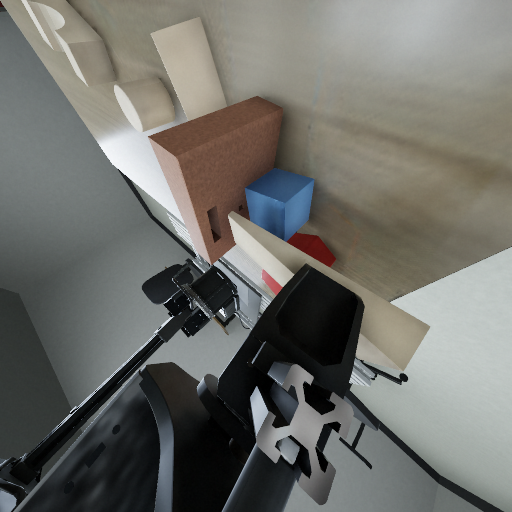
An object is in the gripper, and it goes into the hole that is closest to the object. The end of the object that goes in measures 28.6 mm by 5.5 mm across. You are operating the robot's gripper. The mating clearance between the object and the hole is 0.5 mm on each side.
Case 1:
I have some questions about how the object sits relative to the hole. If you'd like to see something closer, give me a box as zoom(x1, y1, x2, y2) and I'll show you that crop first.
zoom(190, 90, 450, 350)
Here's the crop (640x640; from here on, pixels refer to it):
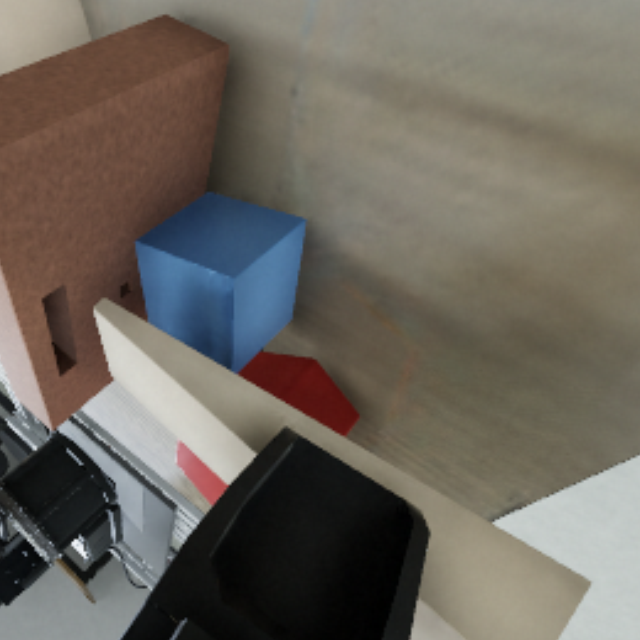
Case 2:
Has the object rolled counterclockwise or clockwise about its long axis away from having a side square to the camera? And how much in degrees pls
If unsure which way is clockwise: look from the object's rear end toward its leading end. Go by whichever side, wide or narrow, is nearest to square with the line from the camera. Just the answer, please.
Clockwise, 20°
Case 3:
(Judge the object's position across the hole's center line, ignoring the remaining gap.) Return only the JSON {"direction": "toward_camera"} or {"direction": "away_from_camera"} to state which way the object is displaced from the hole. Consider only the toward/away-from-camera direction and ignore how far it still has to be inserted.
{"direction": "toward_camera"}
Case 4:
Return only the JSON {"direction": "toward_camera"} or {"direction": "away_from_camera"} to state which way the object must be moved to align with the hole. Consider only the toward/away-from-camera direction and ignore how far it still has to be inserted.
{"direction": "away_from_camera"}
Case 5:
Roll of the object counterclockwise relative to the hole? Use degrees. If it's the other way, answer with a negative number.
8
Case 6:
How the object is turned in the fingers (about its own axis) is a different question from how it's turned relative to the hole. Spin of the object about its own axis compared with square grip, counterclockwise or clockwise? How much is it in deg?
Counterclockwise, 8°
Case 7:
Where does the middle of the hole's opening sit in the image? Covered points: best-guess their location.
(62, 335)
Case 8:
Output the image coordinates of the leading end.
(107, 340)
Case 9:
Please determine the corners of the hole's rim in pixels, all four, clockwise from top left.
(41, 298), (64, 283), (77, 363), (59, 377)
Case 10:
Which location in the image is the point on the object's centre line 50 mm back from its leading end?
(287, 478)
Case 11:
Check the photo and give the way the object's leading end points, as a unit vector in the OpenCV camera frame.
[-0.76, -0.60, 0.27]
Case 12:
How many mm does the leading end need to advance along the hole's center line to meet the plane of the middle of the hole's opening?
11.3 mm
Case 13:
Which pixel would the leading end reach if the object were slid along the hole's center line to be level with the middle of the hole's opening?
(73, 313)
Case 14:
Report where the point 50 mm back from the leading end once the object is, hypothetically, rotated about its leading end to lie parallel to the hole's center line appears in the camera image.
(285, 481)
